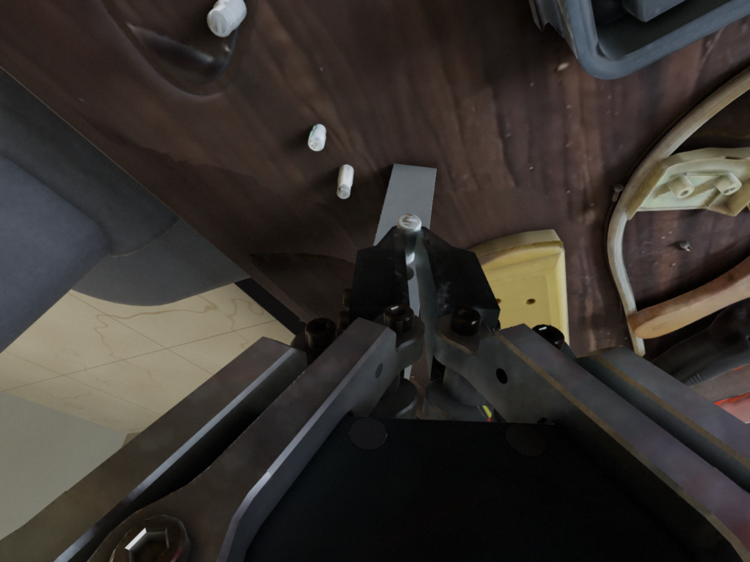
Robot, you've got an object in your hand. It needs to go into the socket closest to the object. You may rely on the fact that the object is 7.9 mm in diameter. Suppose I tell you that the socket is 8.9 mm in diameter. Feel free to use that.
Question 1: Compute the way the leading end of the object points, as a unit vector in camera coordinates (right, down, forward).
[-0.01, 0.58, 0.82]
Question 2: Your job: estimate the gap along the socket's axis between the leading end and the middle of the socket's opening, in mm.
20
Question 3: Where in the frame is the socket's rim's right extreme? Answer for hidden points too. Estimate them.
(414, 274)
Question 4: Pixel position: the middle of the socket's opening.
(403, 272)
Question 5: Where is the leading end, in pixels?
(404, 258)
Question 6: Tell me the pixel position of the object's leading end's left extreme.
(395, 257)
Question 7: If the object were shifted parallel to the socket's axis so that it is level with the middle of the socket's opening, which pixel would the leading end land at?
(401, 290)
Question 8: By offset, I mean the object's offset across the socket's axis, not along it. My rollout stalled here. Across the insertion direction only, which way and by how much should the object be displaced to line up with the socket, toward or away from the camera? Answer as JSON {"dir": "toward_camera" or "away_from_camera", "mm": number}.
{"dir": "away_from_camera", "mm": 10}
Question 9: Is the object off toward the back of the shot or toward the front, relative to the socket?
Toward the front
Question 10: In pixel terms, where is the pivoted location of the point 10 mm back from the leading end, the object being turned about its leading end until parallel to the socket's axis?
(407, 238)
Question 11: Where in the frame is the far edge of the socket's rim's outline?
(404, 265)
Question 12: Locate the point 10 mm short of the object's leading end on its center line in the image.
(407, 240)
